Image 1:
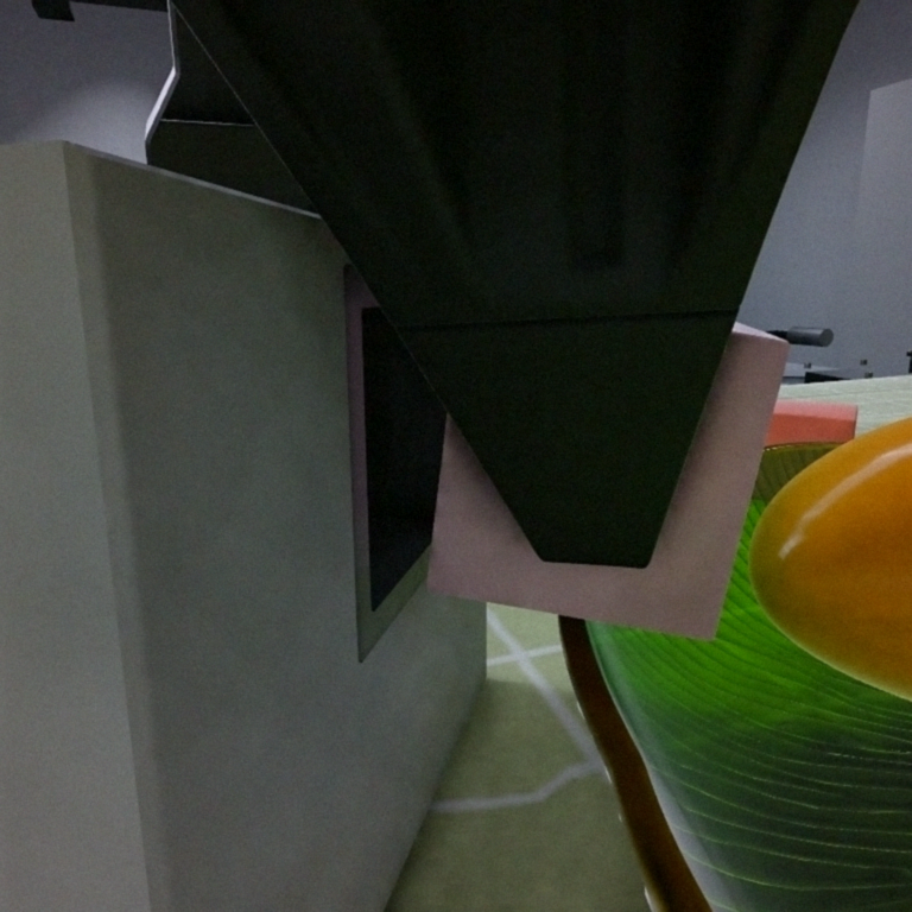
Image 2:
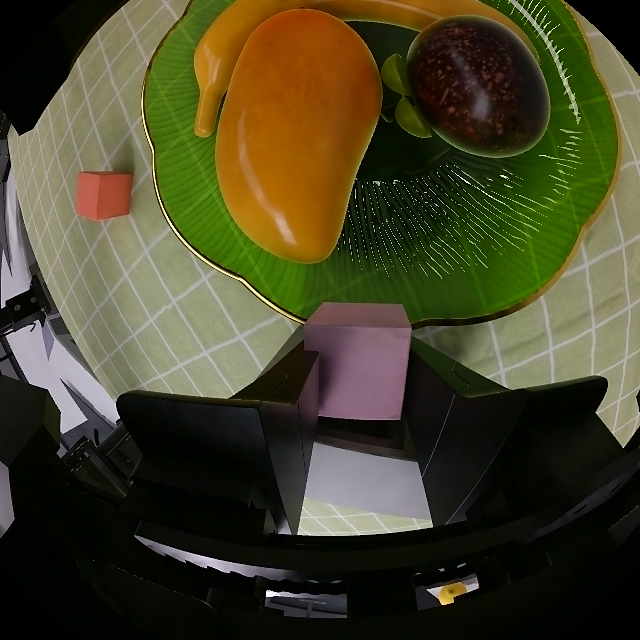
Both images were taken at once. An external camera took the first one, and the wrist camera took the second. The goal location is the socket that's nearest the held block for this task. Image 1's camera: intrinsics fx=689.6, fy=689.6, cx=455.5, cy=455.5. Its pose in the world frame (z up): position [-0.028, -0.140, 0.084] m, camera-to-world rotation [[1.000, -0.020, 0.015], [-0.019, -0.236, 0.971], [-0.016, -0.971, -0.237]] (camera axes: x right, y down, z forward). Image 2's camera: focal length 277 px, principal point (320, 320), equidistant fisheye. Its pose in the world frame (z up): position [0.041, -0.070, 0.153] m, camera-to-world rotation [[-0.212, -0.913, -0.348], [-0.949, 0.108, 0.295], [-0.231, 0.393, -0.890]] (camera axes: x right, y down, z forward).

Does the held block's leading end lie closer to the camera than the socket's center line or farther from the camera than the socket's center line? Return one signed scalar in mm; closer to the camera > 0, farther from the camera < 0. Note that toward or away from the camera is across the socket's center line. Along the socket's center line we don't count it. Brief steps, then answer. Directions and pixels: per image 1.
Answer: Image 1: leading end at (457, 420), socket at (414, 440)
Image 2: leading end at (357, 395), socket at (355, 401)
Let g be the gap along the axis, d the offset away from image 1's camera, and s the offset downward in image 1
s ≈ -2.9 mm
In image 1 it looks 5.5 mm out along the axis: 0.95 g + 0.32 d + 0.01 s = 5.5
In image 2 it looks 0.3 mm across the axis (right is positive): -0.98 d + 0.22 s = 0.3
Solving: g = 6.1 mm, d = -1.0 mm
Final answer: +1.0

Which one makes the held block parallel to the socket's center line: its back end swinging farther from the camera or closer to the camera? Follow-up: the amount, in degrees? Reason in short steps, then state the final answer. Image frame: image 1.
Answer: If it were straight, the held block would be seen about 75° from end-on
It's seen about 84° from end-on
Its back end leans 84 - 75 = 9° farther from the camera, so its leading end points closer to the camera
Final answer: closer, 9°

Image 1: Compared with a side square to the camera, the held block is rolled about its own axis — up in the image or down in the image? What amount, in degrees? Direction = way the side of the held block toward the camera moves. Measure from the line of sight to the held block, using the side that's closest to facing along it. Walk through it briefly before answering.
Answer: Across its leading end, its midline runs from (442, 539) to (473, 288)
Square to the camera, that would run from (438, 546) to (476, 291)
So it's rolled about 13° down in the image
Final answer: down, 13°

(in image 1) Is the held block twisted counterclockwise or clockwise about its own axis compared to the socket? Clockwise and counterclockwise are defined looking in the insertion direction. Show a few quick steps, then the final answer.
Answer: Across its leading end, its midline runs from (442, 539) to (473, 288)
Matched to the socket, that would run from (441, 541) to (474, 288)
So it's rolled about 3° counterclockwise
Final answer: counterclockwise
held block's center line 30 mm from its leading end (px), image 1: (686, 454)
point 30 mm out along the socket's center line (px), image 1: (641, 449)
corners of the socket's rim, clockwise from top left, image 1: (360, 304), (448, 306), (450, 527), (371, 613)
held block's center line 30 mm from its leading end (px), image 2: (359, 322)
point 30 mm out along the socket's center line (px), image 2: (366, 339)
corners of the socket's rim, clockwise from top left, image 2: (326, 370), (397, 384), (393, 440), (302, 421)
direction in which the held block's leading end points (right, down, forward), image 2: [0.03, 0.96, 0.26]
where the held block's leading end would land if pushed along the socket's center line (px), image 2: (355, 406)
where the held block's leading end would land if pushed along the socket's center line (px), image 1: (413, 418)
